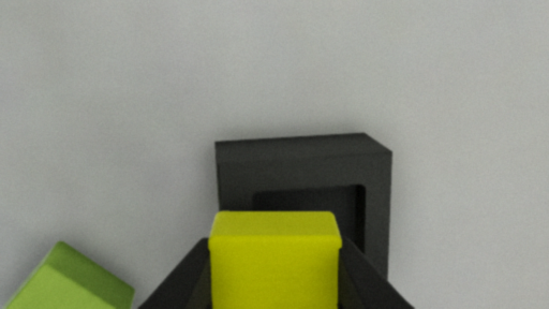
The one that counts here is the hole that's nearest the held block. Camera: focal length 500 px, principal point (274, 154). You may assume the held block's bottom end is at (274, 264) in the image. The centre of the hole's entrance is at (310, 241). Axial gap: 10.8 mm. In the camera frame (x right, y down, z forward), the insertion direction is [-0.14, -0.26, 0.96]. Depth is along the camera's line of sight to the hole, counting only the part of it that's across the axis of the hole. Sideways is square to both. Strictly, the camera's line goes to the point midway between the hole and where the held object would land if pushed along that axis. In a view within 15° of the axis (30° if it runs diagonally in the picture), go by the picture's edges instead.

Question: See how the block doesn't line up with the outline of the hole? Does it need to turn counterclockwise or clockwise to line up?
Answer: counterclockwise
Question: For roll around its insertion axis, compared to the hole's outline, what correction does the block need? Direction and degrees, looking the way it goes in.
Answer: Counterclockwise 1.7°
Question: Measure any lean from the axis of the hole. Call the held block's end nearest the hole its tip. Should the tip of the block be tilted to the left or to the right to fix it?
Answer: The tip should be tilted to the left.
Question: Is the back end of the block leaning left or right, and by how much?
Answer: Left, 7.7°
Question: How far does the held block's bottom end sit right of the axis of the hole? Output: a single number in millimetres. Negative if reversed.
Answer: -10.5
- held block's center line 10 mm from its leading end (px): (274, 285)
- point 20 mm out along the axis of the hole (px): (328, 278)
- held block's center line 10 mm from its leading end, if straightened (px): (281, 285)
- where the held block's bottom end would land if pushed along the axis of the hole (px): (268, 245)
